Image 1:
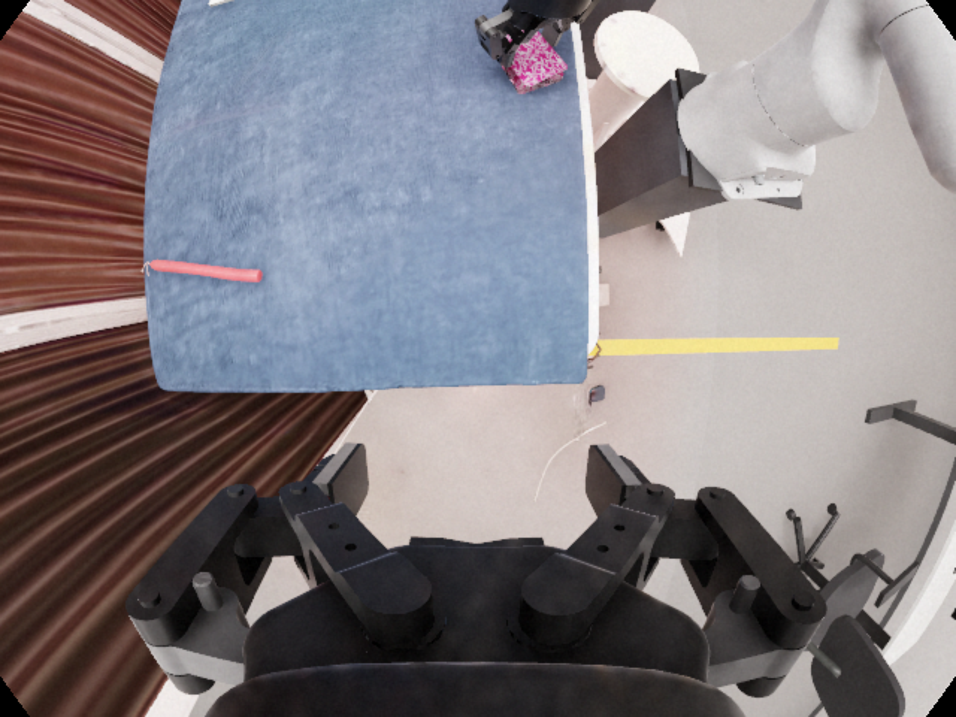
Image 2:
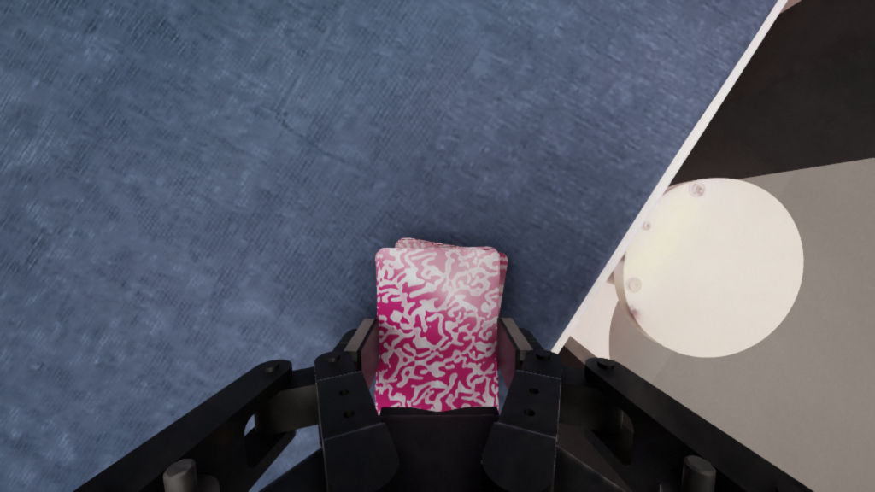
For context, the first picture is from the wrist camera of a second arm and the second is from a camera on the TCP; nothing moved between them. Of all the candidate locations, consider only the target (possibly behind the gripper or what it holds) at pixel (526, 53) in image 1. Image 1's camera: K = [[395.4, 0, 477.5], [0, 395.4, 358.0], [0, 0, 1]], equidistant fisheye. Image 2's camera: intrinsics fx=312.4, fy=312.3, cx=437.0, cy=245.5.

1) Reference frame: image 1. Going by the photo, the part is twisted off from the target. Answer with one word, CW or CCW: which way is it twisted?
CCW
